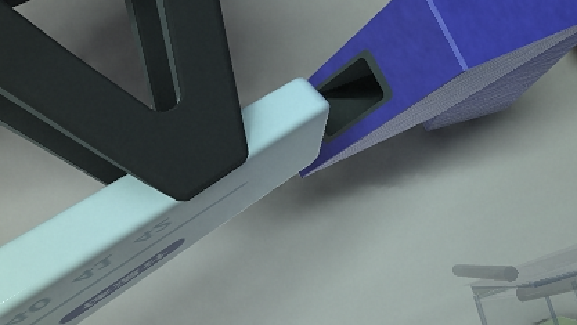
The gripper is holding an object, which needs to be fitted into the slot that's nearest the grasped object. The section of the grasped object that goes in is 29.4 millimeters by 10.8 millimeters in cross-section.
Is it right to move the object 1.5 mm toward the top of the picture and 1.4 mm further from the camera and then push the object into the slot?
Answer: Not yet. Swing the object's rear end 10 degrees toward the top of the picture and 7 degrees nearer to the camera, pivoting on its leading end. Twist it 16 degrees clockwise, as seen from its rear end. Then make that move, and push it straight in.
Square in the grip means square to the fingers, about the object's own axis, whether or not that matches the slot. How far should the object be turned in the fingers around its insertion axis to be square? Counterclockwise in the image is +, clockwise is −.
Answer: -19°
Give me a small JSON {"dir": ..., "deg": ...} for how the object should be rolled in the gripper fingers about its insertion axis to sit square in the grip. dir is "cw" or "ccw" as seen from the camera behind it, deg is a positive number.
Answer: {"dir": "cw", "deg": 19}
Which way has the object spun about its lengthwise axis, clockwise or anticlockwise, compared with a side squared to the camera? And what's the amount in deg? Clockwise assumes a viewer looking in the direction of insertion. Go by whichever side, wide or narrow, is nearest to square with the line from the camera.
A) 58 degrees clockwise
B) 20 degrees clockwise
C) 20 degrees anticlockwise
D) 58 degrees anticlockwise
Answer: C
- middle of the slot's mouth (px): [343, 97]
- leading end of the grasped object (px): [313, 116]
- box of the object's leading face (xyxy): [294, 76, 334, 155]
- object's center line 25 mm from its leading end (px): [214, 178]
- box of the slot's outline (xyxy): [310, 57, 383, 135]
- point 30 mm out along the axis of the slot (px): [228, 141]
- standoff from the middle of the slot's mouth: 10.3 mm
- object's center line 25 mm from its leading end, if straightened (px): [209, 156]
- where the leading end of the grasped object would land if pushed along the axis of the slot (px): [349, 102]
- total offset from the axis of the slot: 2.1 mm
